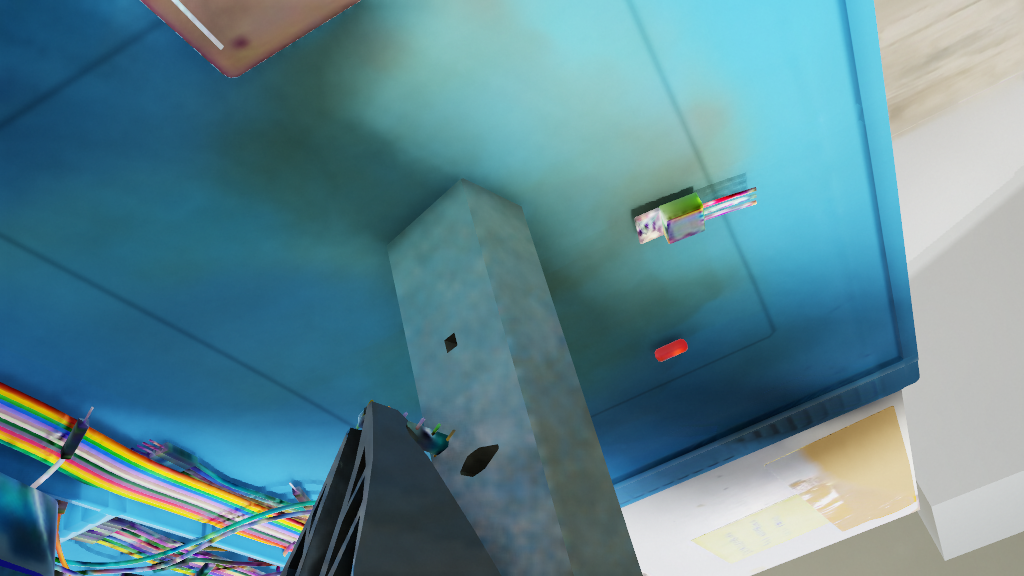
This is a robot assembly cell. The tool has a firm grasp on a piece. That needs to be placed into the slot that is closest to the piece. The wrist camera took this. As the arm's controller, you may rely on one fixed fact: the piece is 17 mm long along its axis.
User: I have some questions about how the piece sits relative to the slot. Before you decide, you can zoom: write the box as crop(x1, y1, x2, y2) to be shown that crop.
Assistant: crop(320, 360, 520, 560)
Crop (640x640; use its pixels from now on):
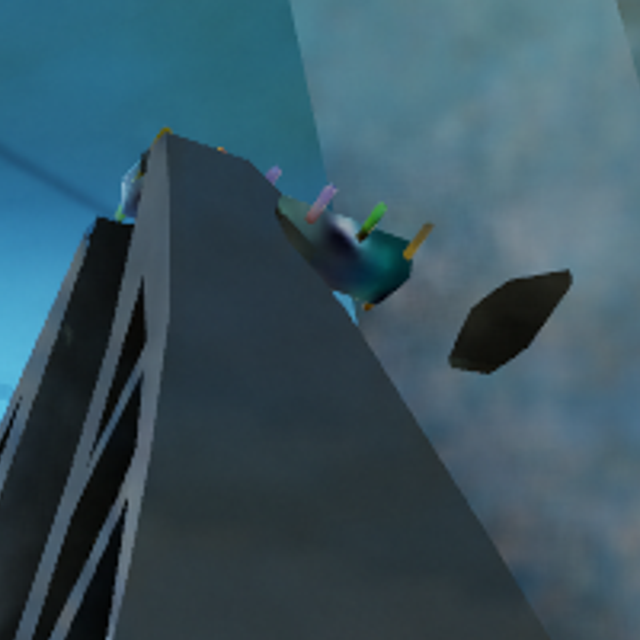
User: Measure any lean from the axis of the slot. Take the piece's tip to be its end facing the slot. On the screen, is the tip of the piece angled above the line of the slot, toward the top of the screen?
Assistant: No
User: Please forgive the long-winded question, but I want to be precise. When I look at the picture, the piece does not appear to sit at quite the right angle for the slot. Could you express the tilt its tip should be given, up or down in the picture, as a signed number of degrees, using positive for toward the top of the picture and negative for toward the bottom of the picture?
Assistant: +8°
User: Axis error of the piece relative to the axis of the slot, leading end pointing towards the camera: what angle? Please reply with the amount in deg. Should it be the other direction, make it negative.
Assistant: 14
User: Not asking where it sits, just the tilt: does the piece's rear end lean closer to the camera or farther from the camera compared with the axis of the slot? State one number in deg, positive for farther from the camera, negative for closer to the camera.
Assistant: 14
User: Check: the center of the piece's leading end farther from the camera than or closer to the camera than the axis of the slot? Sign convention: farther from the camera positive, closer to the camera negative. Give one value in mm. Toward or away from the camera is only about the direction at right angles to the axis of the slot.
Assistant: 0.6
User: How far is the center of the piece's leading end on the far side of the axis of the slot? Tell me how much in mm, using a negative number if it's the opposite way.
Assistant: 0.6
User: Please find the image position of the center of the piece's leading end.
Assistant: (412, 272)
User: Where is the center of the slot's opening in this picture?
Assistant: (509, 320)
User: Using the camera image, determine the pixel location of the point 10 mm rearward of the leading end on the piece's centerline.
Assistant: (251, 213)
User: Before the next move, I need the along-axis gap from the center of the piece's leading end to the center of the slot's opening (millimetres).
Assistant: 7.2
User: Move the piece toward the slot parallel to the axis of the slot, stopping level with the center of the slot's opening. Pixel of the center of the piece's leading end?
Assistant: (508, 291)
